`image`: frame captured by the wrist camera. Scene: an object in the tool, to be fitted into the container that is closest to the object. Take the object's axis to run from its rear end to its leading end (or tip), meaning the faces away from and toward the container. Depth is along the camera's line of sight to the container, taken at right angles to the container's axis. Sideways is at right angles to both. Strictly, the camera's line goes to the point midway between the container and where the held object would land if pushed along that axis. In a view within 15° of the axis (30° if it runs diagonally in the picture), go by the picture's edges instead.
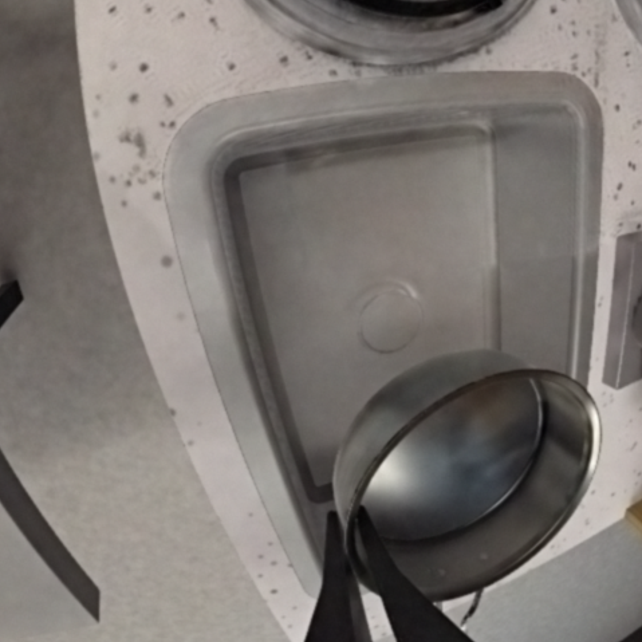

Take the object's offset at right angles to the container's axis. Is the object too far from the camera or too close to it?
Too close to the camera, by 14.4 mm.

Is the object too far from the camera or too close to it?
Too close to the camera, by 14.4 mm.

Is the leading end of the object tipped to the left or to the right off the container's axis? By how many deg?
Left, 1°
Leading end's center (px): [447, 455]
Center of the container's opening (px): [441, 384]
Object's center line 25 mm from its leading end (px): [482, 496]
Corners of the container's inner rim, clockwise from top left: [195, 141], [585, 99], [561, 494], [332, 594]

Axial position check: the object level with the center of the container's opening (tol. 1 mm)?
No
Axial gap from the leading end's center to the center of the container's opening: 0.0490 m
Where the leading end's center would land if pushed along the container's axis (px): [396, 389]
